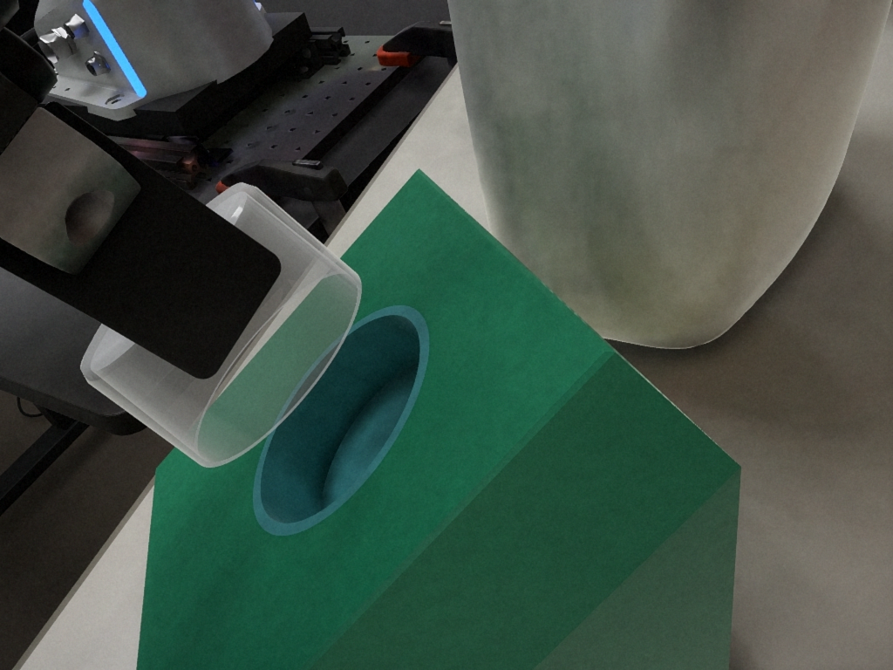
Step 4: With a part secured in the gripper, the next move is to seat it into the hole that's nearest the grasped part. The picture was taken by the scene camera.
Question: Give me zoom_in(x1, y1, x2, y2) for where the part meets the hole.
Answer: zoom_in(90, 180, 500, 590)
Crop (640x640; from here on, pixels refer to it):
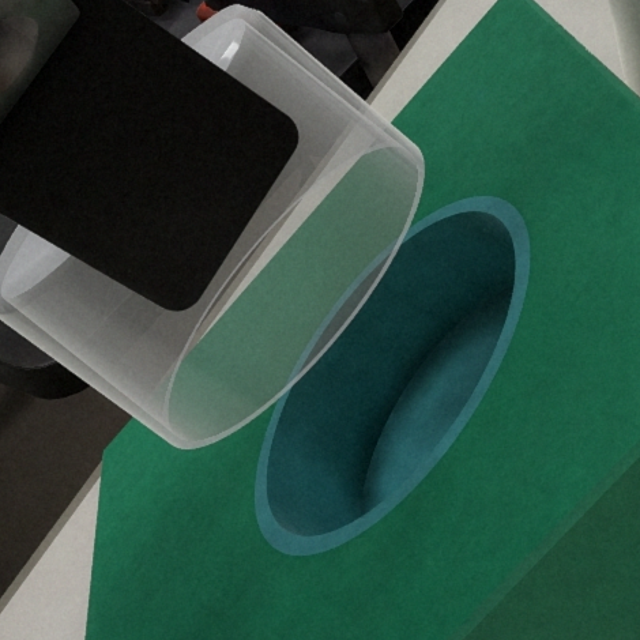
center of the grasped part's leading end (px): [291, 287]
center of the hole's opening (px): [384, 364]
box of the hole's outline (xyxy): [266, 211, 515, 536]
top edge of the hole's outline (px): [486, 211]
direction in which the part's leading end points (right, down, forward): [0.66, 0.61, 0.45]
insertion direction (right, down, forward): [0.69, 0.54, 0.48]
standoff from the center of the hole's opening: 16.6 mm
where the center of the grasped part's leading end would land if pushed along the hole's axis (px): [394, 355]
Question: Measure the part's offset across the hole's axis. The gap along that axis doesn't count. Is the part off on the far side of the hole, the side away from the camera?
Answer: No
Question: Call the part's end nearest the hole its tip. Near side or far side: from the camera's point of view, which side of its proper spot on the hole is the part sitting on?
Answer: Near side
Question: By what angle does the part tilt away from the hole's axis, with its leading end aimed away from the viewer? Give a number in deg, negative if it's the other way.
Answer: -1
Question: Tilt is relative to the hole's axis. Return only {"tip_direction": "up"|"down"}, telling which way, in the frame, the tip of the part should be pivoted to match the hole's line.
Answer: {"tip_direction": "up"}
